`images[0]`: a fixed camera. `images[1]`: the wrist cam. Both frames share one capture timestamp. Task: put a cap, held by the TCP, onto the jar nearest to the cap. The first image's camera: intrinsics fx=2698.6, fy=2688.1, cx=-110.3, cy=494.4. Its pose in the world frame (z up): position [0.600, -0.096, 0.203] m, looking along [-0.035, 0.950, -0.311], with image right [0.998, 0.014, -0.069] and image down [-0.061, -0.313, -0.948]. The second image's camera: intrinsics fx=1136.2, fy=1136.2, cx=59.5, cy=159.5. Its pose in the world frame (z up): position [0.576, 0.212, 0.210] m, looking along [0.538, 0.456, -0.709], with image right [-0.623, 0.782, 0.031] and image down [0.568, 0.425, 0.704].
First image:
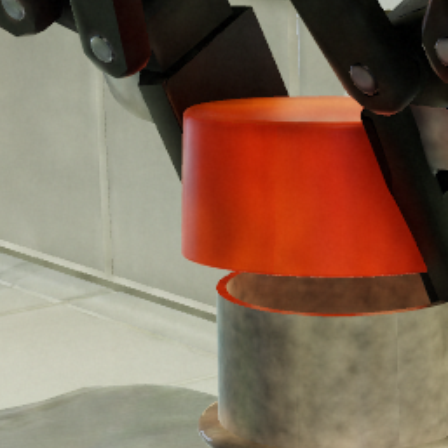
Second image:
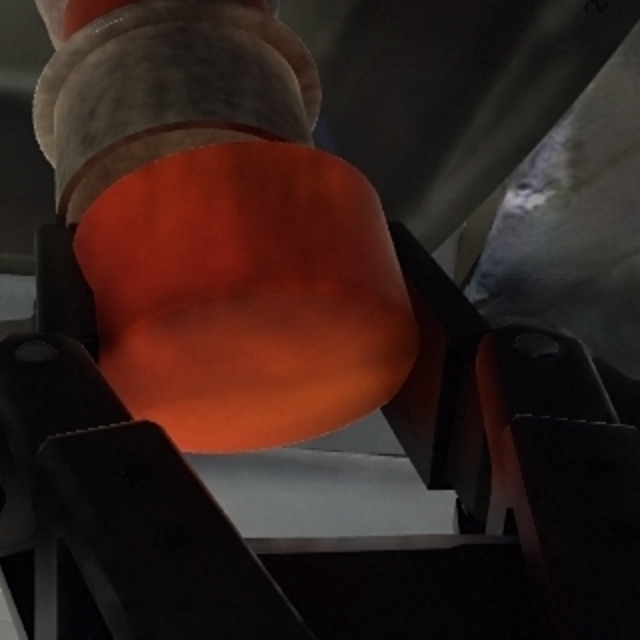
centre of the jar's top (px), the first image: (343, 282)
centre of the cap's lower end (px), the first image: (323, 255)
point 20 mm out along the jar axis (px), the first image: (341, 153)
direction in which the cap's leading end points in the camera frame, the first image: [0.01, 0.97, 0.23]
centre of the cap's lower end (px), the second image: (225, 239)
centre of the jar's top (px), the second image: (191, 219)
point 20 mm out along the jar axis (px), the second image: (208, 332)
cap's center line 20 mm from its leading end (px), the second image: (248, 364)
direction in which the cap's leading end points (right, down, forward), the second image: [-0.06, -0.77, 0.64]
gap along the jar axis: 3.4 mm
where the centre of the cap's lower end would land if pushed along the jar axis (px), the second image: (222, 221)
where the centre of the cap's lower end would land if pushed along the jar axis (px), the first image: (324, 277)
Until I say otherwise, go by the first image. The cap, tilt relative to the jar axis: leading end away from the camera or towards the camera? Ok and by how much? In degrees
towards, 5°
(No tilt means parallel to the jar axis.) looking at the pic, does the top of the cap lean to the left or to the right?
right
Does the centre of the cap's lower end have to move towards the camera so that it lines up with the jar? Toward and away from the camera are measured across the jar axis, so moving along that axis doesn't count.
yes
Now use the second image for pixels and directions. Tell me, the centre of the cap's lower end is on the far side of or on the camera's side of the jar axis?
far side
